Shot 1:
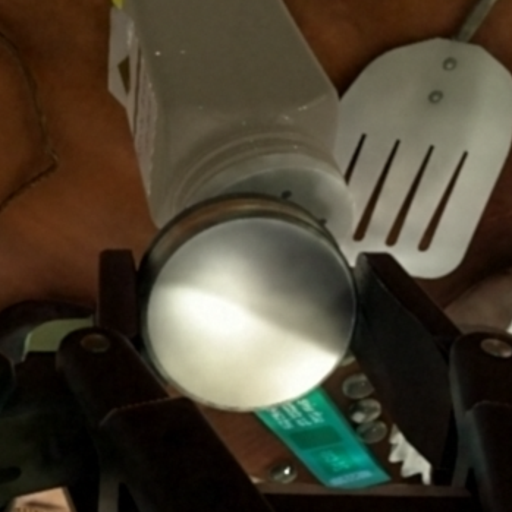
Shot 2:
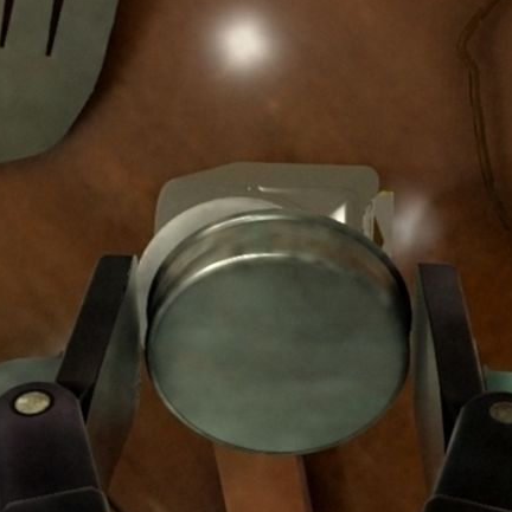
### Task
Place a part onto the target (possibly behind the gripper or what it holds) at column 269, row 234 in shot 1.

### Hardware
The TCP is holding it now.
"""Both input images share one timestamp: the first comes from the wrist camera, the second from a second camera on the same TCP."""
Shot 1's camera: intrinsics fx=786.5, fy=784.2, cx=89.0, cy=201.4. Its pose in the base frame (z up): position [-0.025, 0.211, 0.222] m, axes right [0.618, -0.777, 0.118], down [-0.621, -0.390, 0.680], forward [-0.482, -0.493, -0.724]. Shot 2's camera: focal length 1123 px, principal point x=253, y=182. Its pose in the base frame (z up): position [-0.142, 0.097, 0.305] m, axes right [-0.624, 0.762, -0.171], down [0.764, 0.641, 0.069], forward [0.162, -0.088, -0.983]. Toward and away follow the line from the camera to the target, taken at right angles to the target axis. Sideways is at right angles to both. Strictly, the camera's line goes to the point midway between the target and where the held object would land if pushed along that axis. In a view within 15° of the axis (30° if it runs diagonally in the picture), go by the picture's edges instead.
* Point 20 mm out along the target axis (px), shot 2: x=210, y=326
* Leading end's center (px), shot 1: x=240, y=294
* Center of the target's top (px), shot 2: x=233, y=304
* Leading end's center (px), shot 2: x=278, y=317
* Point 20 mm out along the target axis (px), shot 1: x=297, y=304
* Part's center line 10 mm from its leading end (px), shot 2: x=276, y=356
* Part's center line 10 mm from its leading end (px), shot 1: x=248, y=313
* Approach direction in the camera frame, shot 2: [0.17, -0.07, 0.98]
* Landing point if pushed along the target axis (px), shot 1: x=222, y=242
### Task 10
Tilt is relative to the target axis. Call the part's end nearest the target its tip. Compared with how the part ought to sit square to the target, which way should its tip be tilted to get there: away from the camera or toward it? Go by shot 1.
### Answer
Toward it
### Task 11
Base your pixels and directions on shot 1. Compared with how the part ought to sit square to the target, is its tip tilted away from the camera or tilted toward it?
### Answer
Away from the camera
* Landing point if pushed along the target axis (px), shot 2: x=290, y=302
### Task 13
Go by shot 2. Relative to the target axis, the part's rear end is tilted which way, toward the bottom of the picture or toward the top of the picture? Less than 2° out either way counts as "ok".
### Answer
Down
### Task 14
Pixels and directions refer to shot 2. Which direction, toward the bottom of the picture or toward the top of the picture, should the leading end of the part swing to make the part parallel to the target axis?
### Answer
Down
